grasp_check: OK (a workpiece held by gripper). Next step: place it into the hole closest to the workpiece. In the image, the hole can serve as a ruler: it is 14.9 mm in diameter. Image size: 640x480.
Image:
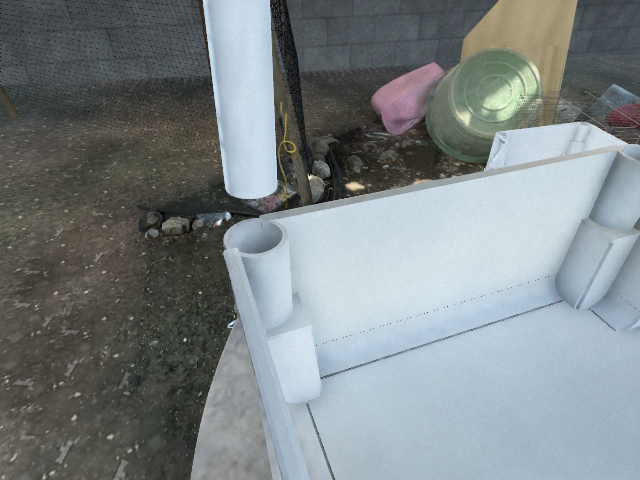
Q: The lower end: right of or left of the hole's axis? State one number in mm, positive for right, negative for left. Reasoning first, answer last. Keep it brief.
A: Lower end at [251, 187], hole at [255, 236]
Gap along the axis ≈ 12.1 mm
Pushed straight in, it lands at [256, 222]
Its miss has a component of 1.9 px right
Scale that way ≈ 3.47 px/mm
Offset = 1.9 / 3.47 = 0.5 mm
Answer: 0.5
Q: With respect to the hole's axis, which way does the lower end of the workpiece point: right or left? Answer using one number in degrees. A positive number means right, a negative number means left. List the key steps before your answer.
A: Lower end at [251, 187]
30 mm back along its center line: [242, 73]
If it were straight, that would be at [238, 75]
The difference has a component of 5.0 px right
At about 4.32 px/mm, that's 5.0 / 4.32 = 1.2 mm
Its tail end leans asin(1.2 / 30) = 2° that way, so its lower end points left
Answer: -2
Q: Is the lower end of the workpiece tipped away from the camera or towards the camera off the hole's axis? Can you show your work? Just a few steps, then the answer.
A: If it were straight, the workpiece would be seen about 59° from end-on
It's seen about 64° from end-on
Its tail end leans 64 - 59 = 5° away from the camera, so its lower end points towards the camera
Answer: towards
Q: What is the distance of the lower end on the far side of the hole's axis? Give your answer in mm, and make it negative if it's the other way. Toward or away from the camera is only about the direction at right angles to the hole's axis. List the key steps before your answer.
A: Lower end at [251, 187], hole at [255, 236]
Gap along the axis ≈ 12.1 mm
Pushed straight in, it lands at [256, 222]
Its miss has a component of 13.3 px away from the camera
Scale that way ≈ 2.04 px/mm
Offset = 13.3 / 2.04 = 6.5 mm
Answer: 6.5
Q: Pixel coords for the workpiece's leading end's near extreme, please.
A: [253, 199]
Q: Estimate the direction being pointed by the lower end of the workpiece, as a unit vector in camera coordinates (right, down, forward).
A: [-0.02, 0.83, 0.55]
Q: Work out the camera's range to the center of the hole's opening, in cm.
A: 11.5 cm
